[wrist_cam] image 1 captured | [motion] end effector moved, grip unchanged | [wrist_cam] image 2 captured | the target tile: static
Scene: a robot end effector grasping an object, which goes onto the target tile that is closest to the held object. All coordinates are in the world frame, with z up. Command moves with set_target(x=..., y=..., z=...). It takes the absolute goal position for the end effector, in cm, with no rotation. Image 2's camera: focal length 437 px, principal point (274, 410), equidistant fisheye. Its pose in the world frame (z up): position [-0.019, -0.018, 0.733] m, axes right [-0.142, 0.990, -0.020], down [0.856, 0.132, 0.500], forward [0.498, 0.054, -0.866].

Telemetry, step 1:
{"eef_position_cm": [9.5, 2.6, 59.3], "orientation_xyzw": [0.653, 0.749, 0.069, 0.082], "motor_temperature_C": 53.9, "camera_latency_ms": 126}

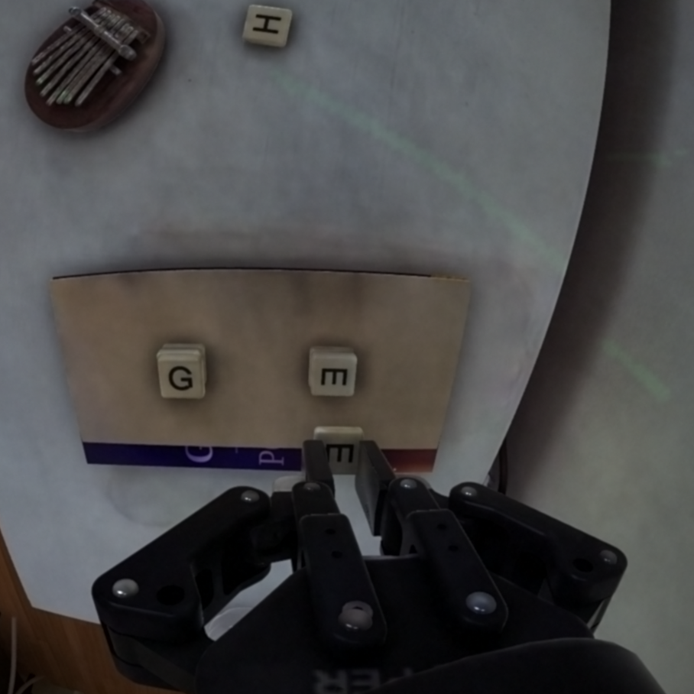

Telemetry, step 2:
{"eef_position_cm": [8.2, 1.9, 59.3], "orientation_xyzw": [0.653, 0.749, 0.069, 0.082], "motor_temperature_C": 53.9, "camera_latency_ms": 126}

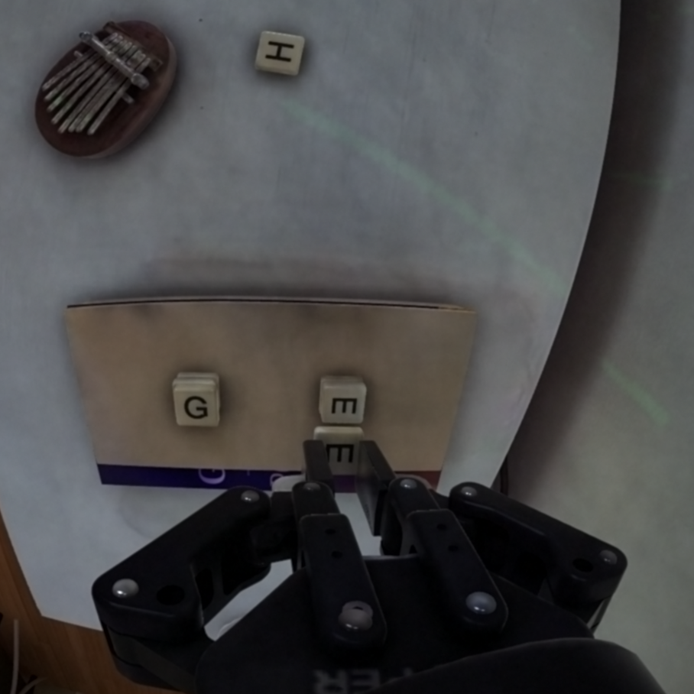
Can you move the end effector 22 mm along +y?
set_target(x=8.2, y=4.1, z=59.3)
